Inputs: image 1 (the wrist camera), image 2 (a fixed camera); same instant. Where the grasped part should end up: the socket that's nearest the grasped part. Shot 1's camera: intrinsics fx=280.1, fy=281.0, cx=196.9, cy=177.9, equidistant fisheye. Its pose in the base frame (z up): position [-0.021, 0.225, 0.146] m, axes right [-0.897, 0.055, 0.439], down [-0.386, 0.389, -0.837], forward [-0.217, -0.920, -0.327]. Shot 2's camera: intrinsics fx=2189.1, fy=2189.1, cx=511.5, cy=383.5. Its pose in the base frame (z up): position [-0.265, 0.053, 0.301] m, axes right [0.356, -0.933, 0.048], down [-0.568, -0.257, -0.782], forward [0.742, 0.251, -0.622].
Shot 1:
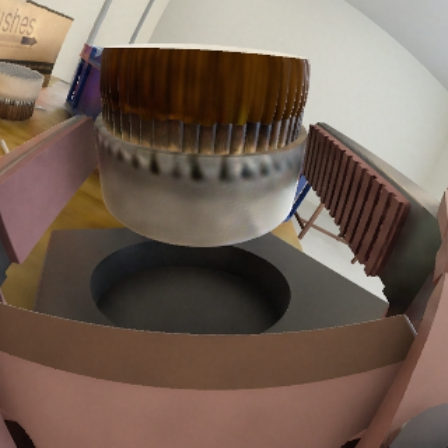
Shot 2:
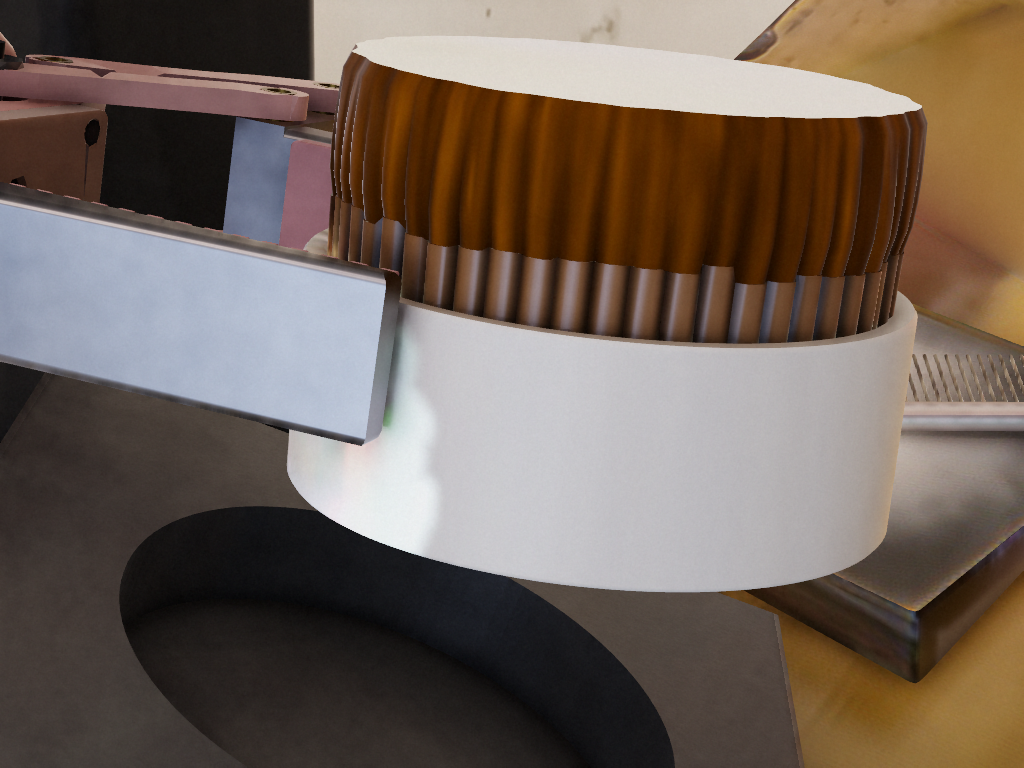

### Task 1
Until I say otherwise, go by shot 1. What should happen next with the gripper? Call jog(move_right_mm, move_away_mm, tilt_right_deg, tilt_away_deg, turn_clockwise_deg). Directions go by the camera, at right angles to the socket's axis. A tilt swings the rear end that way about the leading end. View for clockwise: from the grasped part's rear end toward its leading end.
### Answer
jog(-0.1, -13.8, 1, 18, 0)
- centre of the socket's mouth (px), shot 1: (191,277)
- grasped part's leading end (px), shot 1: (198,183)
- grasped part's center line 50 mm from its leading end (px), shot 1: (204,63)
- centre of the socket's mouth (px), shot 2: (403,666)
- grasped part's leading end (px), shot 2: (584,488)
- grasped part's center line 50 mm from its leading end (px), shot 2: (624,123)
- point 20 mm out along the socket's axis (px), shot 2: (452,550)
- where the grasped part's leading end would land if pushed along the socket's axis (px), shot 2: (483,715)
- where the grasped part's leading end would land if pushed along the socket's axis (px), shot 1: (192,263)
